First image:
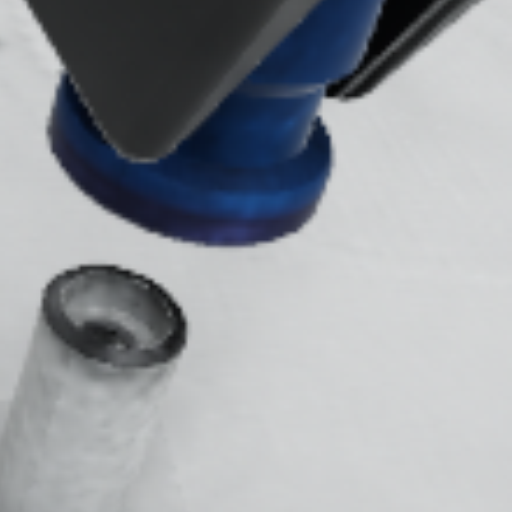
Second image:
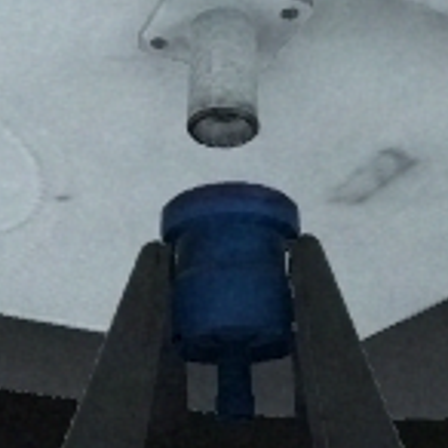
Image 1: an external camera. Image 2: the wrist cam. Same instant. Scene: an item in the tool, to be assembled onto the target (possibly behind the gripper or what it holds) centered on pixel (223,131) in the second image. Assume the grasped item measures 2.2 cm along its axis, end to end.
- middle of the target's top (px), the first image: (117, 308)
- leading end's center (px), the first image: (182, 164)
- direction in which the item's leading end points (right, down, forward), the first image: [-0.25, 0.85, 0.46]
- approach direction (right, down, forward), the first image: [-0.26, 0.85, 0.45]
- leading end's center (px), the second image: (229, 212)
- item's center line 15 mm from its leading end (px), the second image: (233, 350)
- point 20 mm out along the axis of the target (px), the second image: (223, 297)
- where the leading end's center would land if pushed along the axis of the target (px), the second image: (229, 123)
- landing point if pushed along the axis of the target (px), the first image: (126, 330)
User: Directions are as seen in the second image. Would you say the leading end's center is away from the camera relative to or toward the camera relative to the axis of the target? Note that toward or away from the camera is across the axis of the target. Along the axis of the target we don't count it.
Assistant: toward
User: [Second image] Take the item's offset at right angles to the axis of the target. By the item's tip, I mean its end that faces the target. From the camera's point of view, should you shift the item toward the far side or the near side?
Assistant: The far side
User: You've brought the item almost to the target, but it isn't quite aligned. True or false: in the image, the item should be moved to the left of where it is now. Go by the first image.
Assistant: True
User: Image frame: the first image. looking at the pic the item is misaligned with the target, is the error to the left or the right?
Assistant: to the right
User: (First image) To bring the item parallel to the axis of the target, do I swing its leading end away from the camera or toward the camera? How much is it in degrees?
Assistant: 1° toward
